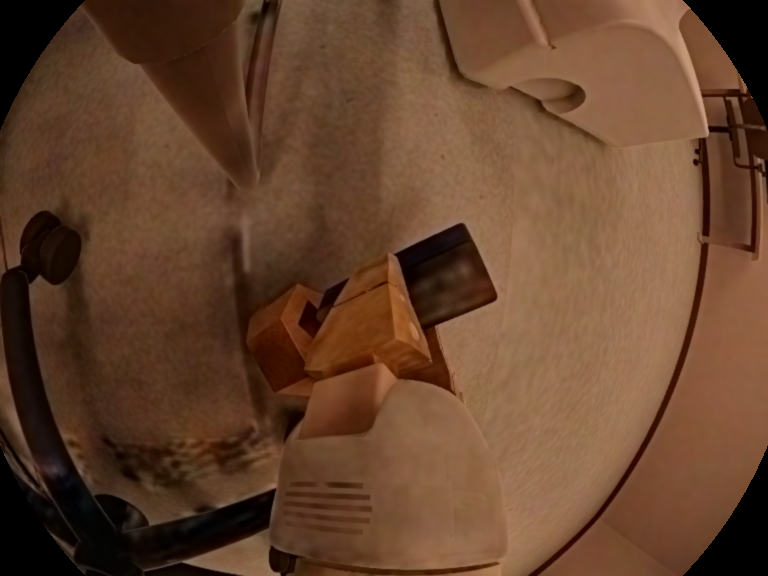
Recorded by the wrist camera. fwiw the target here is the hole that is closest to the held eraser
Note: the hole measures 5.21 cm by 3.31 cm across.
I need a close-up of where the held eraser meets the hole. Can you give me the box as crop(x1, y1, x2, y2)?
crop(250, 120, 550, 420)
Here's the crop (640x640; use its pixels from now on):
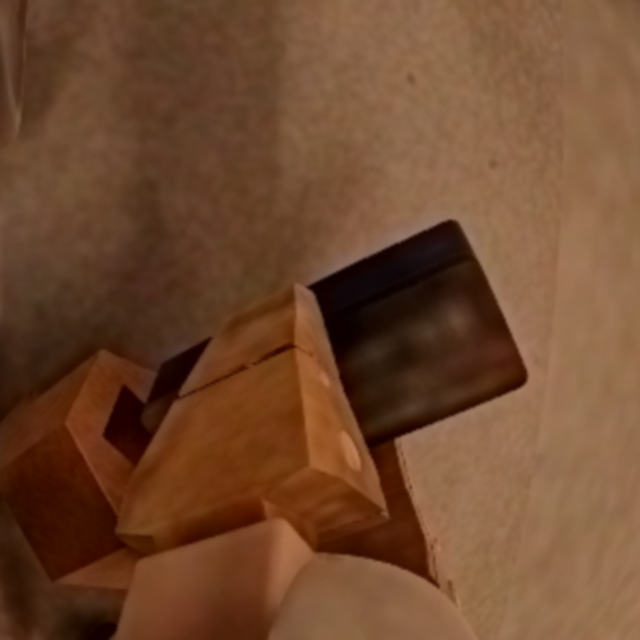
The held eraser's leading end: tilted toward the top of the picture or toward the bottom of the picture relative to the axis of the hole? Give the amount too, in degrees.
up, 6°
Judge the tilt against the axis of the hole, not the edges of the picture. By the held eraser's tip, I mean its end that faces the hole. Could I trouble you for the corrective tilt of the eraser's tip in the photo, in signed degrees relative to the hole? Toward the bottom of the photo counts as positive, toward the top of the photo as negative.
+6°
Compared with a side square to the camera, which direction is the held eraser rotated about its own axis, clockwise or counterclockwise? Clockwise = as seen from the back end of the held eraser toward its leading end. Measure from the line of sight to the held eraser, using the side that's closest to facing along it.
counterclockwise
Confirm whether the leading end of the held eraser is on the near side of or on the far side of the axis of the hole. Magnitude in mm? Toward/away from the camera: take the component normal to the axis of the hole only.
near side, 3.6 mm
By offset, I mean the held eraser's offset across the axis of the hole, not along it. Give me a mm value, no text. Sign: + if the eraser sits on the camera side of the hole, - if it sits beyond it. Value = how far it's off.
3.6
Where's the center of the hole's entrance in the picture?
(159, 451)
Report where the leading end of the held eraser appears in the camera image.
(186, 437)
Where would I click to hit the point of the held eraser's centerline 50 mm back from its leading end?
(301, 386)
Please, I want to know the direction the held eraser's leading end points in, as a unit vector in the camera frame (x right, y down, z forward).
[-0.85, 0.40, 0.34]
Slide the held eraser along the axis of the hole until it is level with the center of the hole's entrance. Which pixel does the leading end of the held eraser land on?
(155, 455)
